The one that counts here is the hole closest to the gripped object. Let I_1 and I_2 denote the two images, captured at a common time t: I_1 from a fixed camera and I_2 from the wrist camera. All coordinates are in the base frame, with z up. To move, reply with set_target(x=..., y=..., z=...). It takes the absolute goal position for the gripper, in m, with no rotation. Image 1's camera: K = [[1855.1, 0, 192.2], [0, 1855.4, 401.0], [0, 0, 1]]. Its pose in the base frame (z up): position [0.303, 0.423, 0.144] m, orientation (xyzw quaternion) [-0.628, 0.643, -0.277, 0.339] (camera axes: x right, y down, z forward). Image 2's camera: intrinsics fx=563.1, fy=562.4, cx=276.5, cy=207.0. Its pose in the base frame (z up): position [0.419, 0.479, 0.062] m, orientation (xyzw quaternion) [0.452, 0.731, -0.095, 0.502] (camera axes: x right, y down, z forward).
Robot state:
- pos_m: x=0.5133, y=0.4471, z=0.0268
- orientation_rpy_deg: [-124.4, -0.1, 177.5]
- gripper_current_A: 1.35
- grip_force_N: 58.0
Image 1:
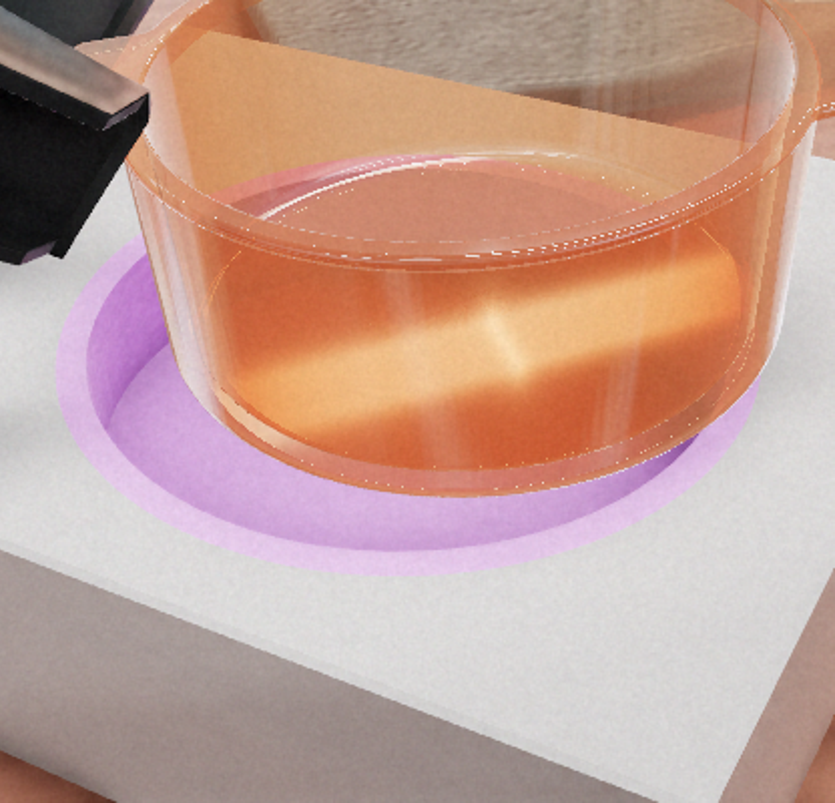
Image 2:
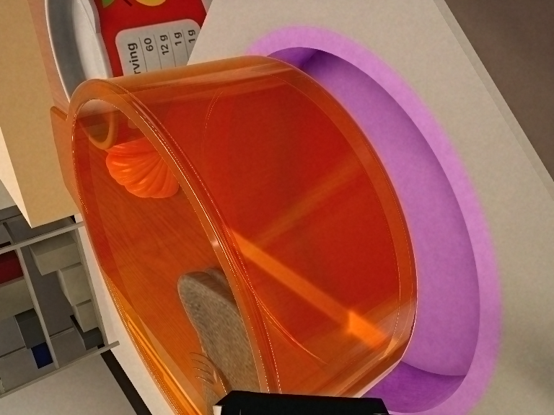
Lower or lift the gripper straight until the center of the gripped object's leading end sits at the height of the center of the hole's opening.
set_target(x=0.5133, y=0.4471, z=0.0252)
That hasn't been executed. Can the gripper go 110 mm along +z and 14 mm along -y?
set_target(x=0.5133, y=0.4331, z=0.1368)
